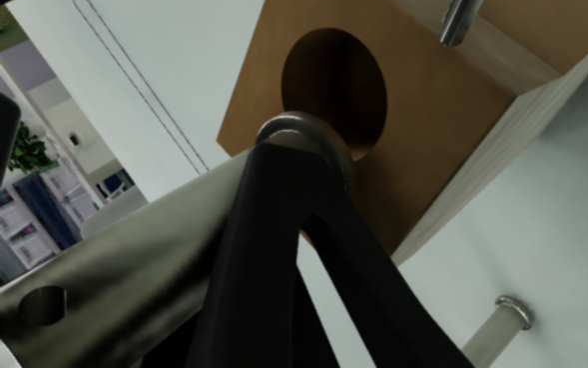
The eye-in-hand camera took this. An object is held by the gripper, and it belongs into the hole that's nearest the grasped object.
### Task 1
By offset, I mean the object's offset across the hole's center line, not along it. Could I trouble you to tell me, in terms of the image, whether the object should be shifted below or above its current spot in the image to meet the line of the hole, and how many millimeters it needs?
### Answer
Above, 12.2 mm

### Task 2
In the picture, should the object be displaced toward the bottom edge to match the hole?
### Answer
No

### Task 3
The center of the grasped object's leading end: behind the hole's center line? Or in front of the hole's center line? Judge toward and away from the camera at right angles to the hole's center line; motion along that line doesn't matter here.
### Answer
Behind

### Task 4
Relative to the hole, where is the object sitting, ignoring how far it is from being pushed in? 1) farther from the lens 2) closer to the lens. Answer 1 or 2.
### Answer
1

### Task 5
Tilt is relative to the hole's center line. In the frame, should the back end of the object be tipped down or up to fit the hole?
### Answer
up

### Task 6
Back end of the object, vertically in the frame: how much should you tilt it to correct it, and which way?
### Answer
9°, up

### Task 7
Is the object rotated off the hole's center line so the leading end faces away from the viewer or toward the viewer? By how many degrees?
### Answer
Away, 2°
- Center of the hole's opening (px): [329, 98]
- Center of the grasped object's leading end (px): [307, 165]
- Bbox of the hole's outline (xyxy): [281, 27, 387, 163]
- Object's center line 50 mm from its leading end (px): [105, 302]
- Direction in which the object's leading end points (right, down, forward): [0.56, -0.40, 0.73]
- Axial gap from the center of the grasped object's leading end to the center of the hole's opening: 4.6 mm
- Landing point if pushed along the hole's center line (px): [321, 160]
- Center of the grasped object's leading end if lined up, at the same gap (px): [315, 101]
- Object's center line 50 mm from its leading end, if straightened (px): [77, 255]
